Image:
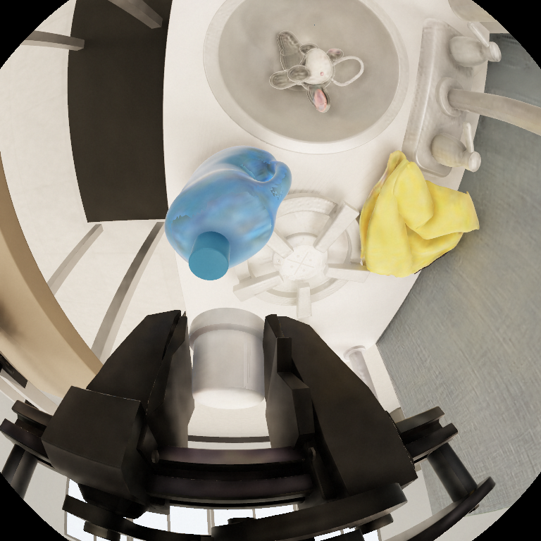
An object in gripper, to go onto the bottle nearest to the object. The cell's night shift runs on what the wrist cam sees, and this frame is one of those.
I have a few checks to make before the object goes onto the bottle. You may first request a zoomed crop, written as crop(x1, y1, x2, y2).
crop(70, 230, 310, 470)
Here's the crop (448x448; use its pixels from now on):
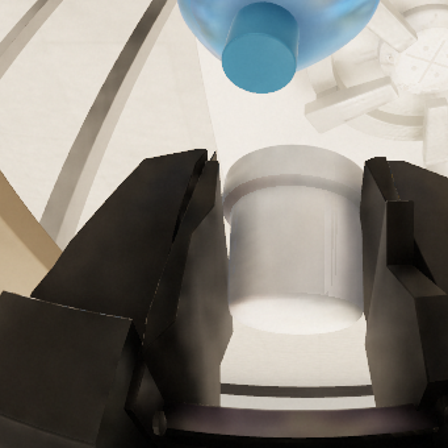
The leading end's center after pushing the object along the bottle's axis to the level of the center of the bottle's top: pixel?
(301, 98)
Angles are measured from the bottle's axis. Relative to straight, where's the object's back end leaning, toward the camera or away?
It's leaning away from the camera.
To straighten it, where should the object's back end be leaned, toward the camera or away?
It should be leaned toward the camera.
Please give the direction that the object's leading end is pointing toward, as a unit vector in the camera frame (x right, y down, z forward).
[-0.08, -0.65, 0.75]
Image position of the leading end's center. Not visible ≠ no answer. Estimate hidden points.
(297, 189)
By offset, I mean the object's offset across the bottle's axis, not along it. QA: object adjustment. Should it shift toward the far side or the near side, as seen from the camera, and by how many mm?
Near side, 7 mm
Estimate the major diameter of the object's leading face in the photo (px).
146 px
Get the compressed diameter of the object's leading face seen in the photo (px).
82 px
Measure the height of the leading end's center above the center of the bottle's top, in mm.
23 mm
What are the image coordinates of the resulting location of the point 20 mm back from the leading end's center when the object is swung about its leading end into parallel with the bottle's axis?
(295, 295)
